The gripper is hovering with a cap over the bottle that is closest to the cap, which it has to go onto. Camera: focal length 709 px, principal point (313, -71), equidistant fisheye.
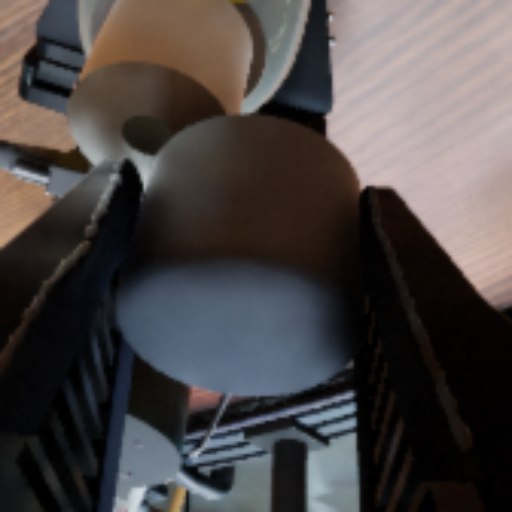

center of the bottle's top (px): (147, 135)
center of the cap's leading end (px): (254, 199)
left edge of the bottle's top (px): (64, 113)
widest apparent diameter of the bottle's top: 172 px
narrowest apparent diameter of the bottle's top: 123 px
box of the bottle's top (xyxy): [66, 64, 232, 196]
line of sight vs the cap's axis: 42°
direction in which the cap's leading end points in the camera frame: [0.01, -0.35, 0.94]
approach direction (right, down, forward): [0.02, -0.41, 0.91]
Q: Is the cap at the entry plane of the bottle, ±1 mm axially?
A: no
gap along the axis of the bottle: 4 mm
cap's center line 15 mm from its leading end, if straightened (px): (245, 276)
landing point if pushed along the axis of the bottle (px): (256, 179)
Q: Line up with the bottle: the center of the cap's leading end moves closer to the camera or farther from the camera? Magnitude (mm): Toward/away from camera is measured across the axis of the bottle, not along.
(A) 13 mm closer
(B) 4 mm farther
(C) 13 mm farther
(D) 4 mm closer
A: D
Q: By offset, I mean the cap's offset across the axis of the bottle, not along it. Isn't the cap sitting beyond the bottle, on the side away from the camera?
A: Yes
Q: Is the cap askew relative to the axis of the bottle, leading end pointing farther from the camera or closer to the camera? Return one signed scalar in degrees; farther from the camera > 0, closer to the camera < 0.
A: +4
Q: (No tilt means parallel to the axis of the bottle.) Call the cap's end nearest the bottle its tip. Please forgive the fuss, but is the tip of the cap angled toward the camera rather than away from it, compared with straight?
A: No
